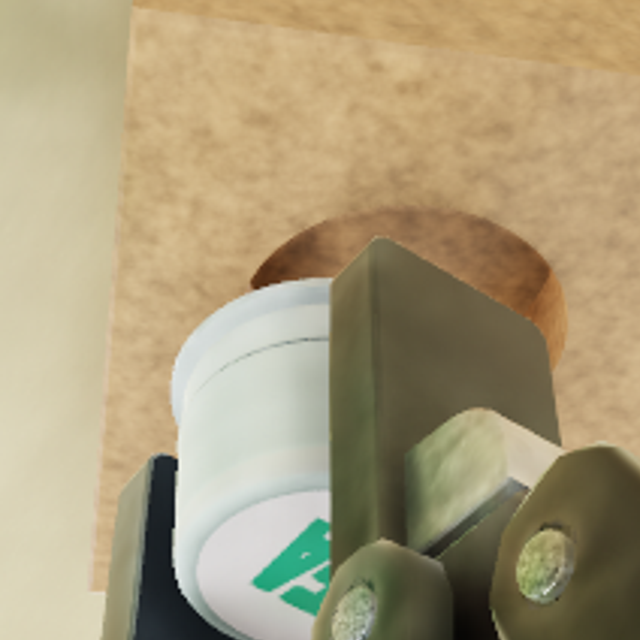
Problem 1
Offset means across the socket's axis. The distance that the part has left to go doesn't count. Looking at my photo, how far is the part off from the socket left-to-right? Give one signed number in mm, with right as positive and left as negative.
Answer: -8.3 mm
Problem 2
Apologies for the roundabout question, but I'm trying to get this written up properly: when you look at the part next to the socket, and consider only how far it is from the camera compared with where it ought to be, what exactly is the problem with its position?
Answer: It's too close to the camera
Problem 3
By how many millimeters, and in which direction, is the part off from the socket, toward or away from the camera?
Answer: 7.0 mm toward the camera
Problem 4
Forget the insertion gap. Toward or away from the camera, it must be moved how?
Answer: Away from the camera
